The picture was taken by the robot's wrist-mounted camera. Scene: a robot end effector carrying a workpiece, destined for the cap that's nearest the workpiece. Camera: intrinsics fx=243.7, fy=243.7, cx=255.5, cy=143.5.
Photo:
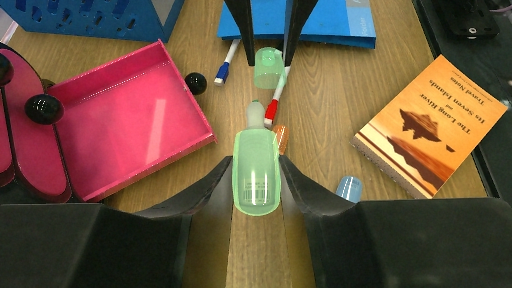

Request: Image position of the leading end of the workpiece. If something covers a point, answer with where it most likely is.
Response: (255, 99)
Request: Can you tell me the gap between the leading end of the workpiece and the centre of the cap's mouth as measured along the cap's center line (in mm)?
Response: 21.3 mm
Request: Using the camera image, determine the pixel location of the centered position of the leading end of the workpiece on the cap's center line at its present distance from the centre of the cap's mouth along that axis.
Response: (271, 101)
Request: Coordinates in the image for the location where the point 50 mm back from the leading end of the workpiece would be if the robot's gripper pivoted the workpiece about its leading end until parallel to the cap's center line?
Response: (256, 159)
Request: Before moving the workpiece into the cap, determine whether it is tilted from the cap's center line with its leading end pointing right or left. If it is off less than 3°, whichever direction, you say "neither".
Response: neither
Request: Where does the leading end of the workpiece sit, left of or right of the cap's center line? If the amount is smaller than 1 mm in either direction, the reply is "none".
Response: left
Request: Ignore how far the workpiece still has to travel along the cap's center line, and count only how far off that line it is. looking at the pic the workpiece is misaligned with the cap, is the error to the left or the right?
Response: to the left
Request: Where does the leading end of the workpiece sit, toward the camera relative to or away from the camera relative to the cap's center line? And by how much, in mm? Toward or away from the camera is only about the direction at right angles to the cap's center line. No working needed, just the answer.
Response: toward, 2.2 mm
